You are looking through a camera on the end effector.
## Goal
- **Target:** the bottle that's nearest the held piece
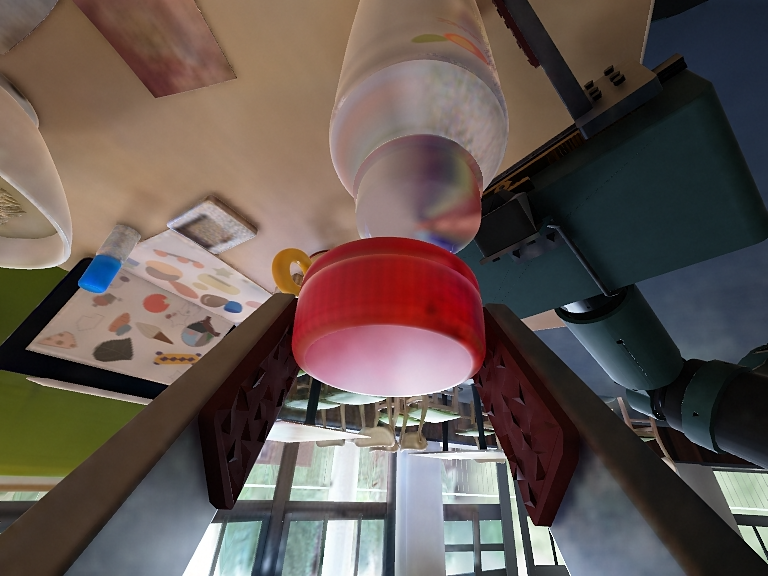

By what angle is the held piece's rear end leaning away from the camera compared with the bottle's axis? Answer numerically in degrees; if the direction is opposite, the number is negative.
-6

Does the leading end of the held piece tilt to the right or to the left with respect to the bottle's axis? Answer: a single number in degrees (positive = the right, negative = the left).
-1

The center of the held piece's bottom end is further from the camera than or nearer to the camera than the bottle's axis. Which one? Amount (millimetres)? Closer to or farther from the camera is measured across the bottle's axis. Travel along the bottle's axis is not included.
Nearer, 2.3 mm

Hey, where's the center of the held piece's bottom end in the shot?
[389, 299]

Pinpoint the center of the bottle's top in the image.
[417, 226]

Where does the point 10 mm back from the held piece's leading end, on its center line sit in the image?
[388, 336]

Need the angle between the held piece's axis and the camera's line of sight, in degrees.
54°

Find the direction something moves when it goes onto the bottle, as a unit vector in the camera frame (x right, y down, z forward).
[0.05, -0.85, 0.53]

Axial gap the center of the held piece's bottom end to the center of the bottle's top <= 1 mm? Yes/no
No

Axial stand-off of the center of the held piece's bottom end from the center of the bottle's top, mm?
25.9 mm

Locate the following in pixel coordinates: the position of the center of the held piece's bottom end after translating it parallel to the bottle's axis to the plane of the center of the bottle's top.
[393, 220]
